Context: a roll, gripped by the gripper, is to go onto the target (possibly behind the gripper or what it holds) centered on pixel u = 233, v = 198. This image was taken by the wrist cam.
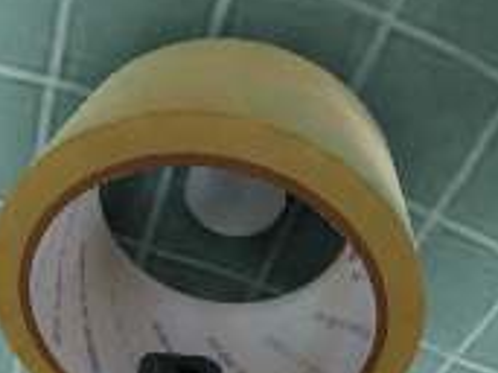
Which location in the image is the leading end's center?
[225, 201]
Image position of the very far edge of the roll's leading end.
[198, 323]
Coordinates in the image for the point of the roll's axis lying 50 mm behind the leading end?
[200, 314]
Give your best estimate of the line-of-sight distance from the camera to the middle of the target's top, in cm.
16.9 cm
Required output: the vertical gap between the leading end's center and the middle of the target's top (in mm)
2 mm
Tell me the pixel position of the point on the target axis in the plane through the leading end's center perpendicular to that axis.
[232, 201]
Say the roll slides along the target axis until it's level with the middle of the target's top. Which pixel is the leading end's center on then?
[226, 198]
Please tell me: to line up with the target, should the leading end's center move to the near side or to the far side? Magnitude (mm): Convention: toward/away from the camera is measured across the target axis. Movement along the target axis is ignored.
Near side, 1 mm
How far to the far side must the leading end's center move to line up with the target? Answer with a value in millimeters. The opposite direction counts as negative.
-1
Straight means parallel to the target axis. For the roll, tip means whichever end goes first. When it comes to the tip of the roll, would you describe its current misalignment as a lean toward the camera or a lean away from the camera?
Away
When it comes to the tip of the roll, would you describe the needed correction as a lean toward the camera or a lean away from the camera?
Toward
